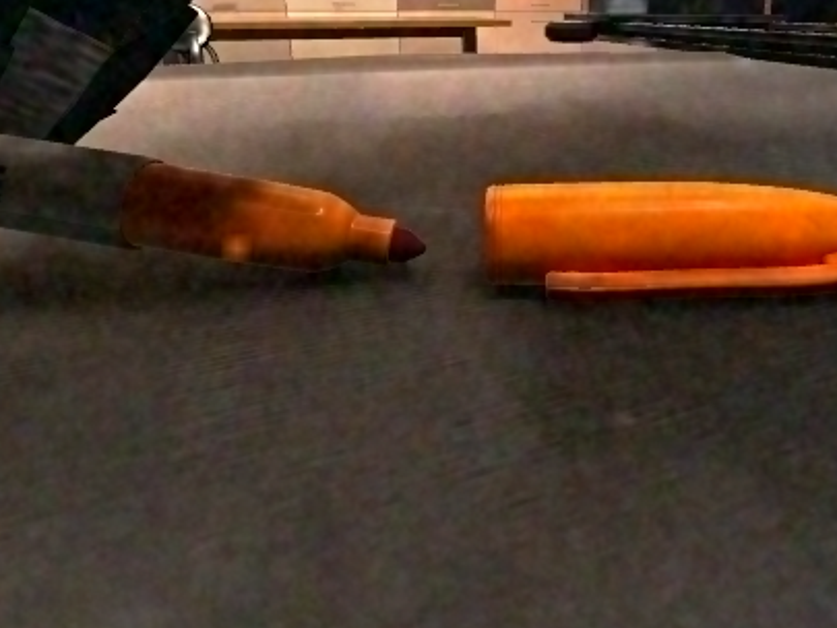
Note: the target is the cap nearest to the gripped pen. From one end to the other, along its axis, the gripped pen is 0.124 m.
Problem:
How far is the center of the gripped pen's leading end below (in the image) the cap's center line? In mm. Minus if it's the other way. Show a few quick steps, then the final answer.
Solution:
Leading end at (426, 249), cap at (488, 234)
Gap along the axis ≈ 8.9 mm
Pushed straight in, it lands at (490, 248)
Its miss has a component of 13.7 px down in the image
Scale that way ≈ 7.39 px/mm
Offset = 13.7 / 7.39 = 1.9 mm
Answer: 1.9
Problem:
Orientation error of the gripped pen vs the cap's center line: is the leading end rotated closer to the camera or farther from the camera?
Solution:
farther
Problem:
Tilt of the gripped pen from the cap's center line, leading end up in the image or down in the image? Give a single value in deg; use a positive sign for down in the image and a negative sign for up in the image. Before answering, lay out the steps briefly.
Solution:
Leading end at (426, 249)
50 mm back along its center line: (43, 187)
If it were straight, that would be at (56, 254)
The difference has a component of 66.2 px up in the image
At about 7.53 px/mm, that's 66.2 / 7.53 = 8.8 mm
Its rear end leans asin(8.8 / 50) = 10° that way, so its leading end points down in the image
Answer: 10
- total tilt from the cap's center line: 11°
